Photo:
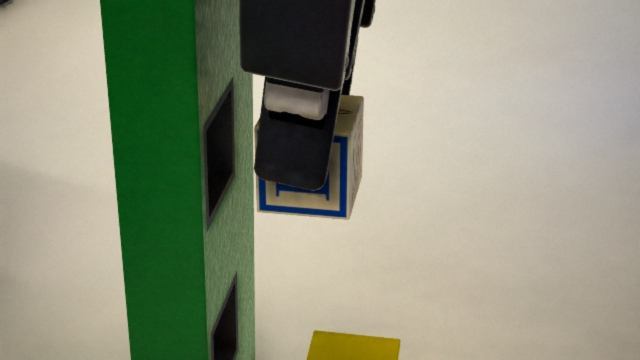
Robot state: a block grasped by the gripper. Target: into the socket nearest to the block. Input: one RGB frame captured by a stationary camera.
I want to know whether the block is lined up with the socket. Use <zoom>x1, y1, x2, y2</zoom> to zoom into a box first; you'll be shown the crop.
<zoom>130, 10, 380, 260</zoom>
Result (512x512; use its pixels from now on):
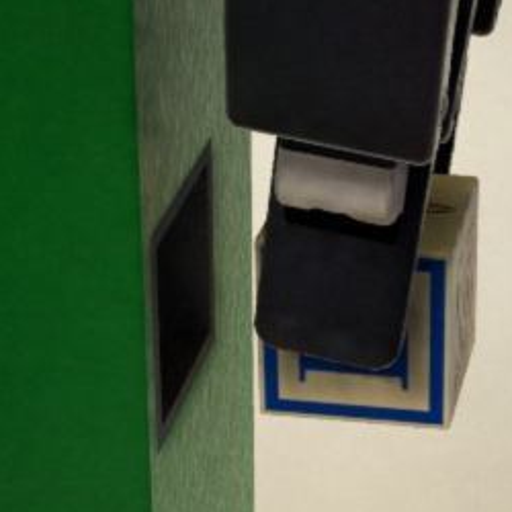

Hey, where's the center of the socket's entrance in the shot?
[184, 292]

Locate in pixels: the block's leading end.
[277, 286]

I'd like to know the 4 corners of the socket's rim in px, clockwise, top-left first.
[206, 162], [210, 331], [162, 427], [156, 248]

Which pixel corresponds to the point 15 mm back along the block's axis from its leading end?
[372, 293]

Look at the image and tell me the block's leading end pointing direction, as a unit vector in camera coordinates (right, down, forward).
[-0.99, -0.08, 0.15]

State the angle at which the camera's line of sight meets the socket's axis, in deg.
77

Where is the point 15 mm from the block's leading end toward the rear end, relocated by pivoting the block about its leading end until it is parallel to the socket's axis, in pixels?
[372, 296]

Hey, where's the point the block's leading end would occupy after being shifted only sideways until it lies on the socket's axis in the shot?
[269, 300]

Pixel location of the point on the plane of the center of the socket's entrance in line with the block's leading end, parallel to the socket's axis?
[193, 278]

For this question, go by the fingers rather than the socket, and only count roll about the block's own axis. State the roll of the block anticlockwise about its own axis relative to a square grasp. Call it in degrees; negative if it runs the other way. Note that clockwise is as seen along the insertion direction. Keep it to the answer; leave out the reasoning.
0

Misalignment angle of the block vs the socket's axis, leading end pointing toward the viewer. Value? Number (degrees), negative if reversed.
-1

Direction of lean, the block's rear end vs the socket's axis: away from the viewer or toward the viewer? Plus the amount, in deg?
1° toward

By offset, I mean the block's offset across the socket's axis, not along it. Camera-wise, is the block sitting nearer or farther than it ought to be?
farther

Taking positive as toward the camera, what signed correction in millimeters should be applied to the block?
+5.2 mm

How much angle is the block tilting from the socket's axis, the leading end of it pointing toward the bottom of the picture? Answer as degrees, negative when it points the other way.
1

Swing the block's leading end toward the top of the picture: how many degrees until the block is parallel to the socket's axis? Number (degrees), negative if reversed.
1

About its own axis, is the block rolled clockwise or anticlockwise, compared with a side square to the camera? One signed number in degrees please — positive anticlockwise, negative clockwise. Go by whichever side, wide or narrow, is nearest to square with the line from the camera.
26
